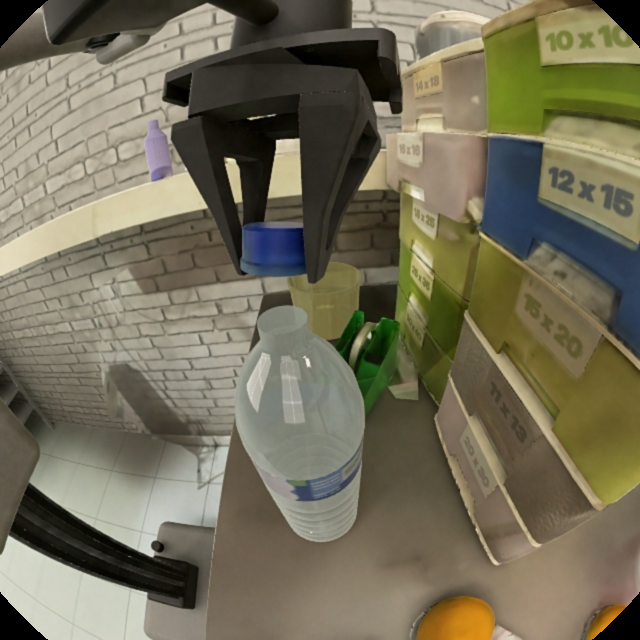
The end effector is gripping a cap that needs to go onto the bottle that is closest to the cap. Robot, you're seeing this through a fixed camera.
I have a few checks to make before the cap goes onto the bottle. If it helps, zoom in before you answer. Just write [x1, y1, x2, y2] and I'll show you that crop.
[180, 210, 370, 400]
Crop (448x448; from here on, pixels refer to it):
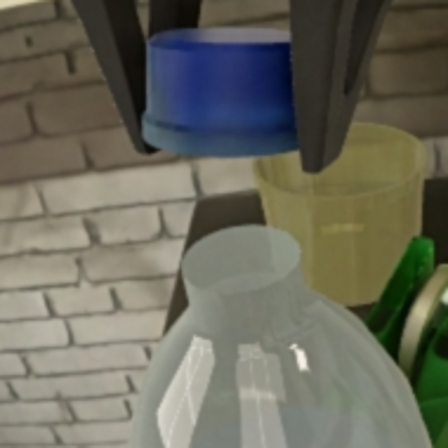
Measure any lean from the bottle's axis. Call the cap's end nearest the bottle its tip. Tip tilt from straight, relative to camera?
8° toward the camera.
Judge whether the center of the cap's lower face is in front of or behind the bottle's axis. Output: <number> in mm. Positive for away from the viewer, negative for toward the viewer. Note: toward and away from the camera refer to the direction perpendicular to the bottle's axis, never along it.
4.9
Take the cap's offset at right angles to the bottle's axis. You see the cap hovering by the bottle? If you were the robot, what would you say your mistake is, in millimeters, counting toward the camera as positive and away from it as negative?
-4.9 mm
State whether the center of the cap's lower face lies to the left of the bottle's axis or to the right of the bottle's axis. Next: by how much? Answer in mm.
2.2 mm right
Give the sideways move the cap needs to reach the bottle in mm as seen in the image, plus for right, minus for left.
-2.2 mm
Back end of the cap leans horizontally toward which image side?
Right
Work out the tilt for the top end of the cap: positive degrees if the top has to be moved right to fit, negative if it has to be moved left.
-9°
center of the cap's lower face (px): [230, 133]
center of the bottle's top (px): [240, 256]
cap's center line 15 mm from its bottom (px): [232, 59]
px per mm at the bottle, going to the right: 4.7
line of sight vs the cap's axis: 76 deg
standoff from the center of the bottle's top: 26.5 mm
